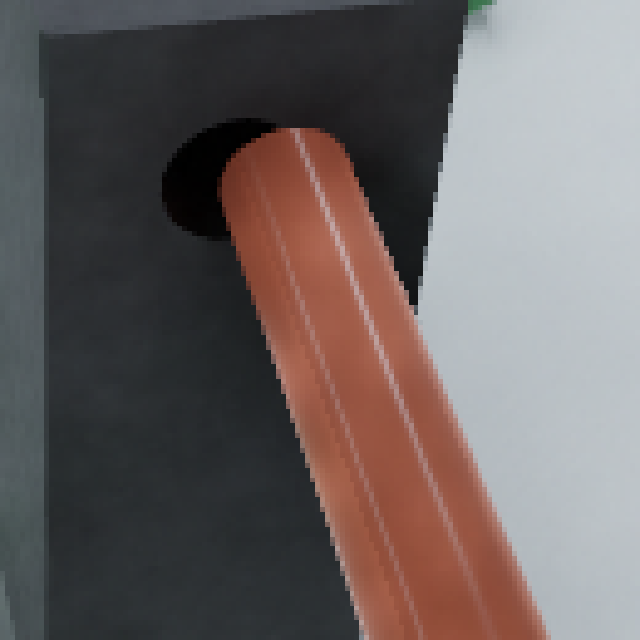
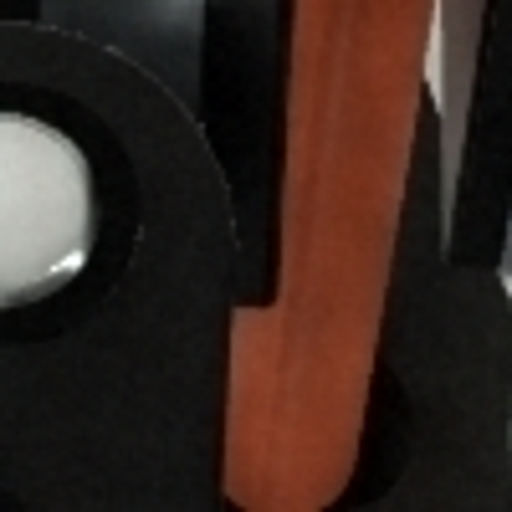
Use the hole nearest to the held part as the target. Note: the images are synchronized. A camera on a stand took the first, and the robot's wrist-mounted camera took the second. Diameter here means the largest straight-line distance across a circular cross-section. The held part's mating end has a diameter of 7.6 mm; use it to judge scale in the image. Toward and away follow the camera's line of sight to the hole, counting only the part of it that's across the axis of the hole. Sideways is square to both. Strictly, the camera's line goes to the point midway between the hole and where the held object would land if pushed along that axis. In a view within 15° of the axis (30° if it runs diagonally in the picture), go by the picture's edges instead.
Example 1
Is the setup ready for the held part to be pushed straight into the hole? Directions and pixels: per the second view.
Not yet. Swing the held part's back end 2° to the right and 6° toward the viewer, pivoting on its leading end. Move the held part 2.1 mm to the right and 1.7 mm away from the viewer. Then slide it straight in.
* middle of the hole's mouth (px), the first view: (233, 180)
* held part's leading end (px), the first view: (283, 179)
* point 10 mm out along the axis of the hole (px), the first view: (281, 287)
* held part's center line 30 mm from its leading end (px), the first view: (450, 613)
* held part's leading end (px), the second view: (280, 443)
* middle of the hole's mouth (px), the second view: (329, 425)
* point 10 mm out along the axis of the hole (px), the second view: (346, 363)
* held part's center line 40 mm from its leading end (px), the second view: (330, 62)
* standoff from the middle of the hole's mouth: 0.8 mm
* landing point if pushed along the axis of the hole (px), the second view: (279, 447)
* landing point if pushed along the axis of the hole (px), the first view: (279, 172)
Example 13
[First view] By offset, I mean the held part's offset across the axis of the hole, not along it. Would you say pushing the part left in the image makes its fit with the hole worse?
No
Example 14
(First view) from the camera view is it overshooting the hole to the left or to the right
to the right
